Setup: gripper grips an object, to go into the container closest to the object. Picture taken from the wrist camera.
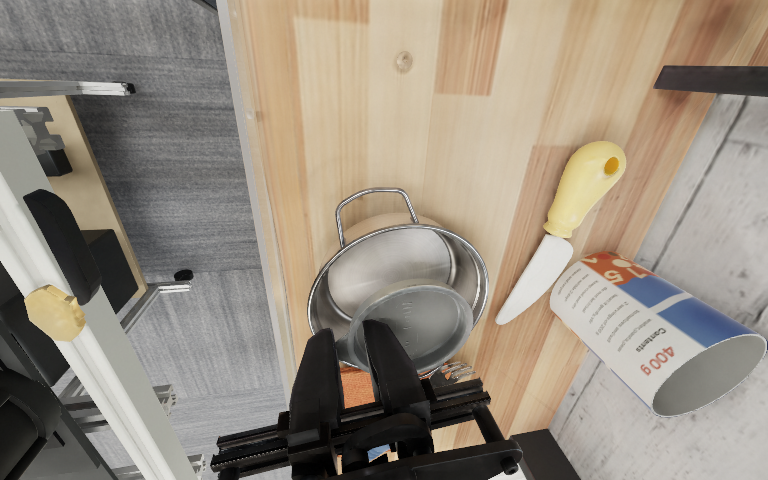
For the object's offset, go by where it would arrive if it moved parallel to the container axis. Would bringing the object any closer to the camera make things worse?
No
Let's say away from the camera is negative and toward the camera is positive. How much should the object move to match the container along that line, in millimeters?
+5.5 mm
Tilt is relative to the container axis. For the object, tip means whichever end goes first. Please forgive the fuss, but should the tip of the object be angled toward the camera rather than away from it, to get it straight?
No
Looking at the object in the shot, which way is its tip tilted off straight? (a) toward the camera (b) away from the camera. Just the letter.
a
